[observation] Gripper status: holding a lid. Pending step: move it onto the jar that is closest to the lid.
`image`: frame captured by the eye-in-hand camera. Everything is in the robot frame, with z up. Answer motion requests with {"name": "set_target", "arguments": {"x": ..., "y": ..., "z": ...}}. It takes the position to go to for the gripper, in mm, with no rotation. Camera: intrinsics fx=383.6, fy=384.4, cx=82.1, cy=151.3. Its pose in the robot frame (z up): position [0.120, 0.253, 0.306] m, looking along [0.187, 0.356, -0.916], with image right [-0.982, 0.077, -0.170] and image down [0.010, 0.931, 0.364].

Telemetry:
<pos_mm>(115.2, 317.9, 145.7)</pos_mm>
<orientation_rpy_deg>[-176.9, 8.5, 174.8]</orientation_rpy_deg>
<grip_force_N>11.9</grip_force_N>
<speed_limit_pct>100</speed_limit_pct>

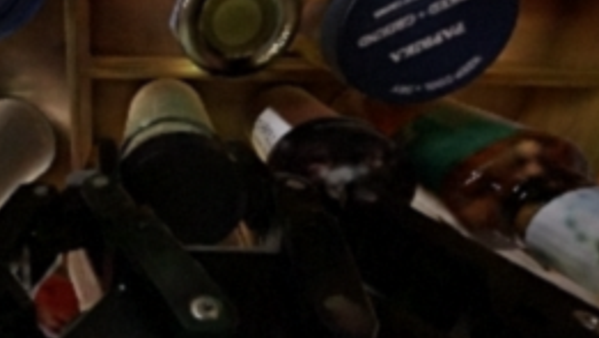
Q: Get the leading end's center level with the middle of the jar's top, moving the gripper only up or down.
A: {"name": "set_target", "arguments": {"x": 115.2, "y": 317.9, "z": 137.6}}
